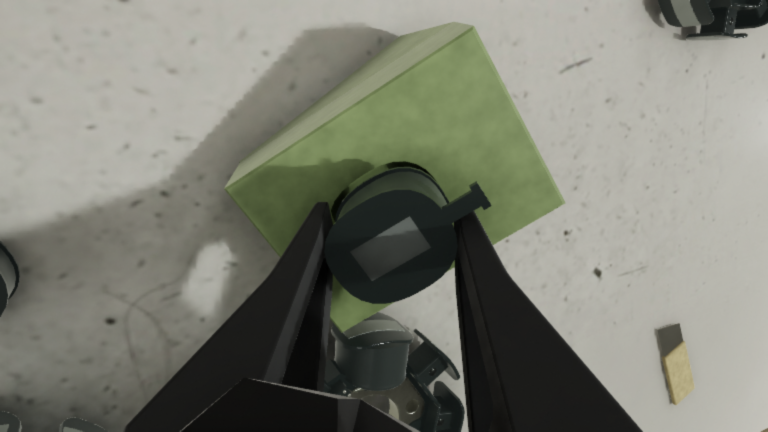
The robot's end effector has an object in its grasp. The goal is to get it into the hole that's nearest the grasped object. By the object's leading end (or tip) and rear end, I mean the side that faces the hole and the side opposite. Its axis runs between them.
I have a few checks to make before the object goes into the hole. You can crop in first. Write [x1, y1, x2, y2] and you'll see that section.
[240, 50, 470, 280]
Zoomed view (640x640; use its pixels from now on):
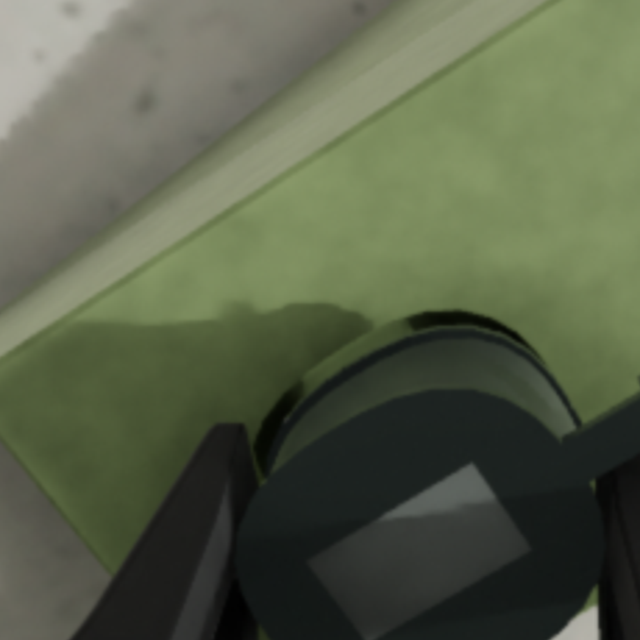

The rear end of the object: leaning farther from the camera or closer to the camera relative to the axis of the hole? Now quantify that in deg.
Closer, 3°

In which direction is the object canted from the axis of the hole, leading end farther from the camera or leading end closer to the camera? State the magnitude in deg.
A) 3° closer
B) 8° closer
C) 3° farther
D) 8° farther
C
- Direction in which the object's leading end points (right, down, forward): [0.06, -0.36, 0.93]
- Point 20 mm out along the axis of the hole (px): (432, 540)
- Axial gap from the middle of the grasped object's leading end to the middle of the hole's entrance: 12.9 mm
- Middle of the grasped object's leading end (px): (427, 472)
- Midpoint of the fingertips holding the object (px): (424, 458)

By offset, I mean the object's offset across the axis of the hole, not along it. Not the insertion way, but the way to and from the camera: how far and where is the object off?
4.3 mm too close to the camera
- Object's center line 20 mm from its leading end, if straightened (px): (447, 558)
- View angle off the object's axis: 22°

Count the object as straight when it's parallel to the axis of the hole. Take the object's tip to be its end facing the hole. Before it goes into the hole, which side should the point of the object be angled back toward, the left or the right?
It should be angled back toward the left.

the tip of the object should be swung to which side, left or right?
left
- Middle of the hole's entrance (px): (415, 463)
